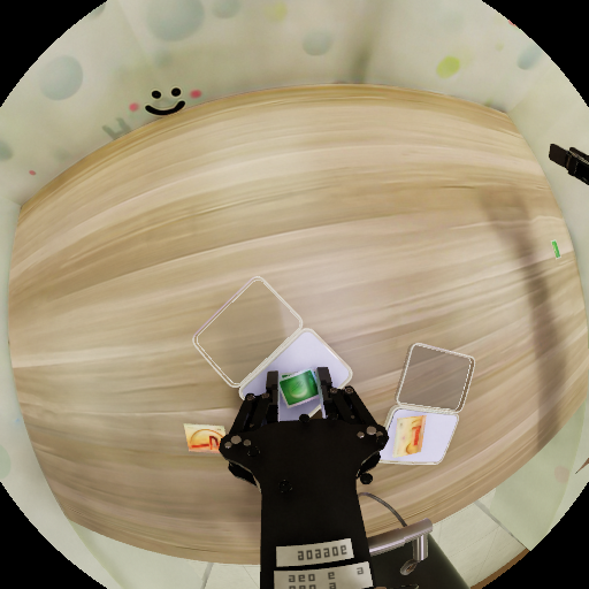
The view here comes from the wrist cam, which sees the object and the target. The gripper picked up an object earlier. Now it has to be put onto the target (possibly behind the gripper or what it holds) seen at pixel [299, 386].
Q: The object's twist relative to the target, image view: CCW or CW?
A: CCW

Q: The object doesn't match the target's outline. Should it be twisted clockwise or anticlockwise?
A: clockwise

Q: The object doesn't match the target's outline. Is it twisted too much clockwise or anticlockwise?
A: anticlockwise

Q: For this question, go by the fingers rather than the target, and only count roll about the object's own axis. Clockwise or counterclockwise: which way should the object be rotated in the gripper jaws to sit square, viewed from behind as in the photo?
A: Clockwise

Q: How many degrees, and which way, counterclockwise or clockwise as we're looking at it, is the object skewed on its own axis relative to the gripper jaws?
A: 18 degrees counterclockwise
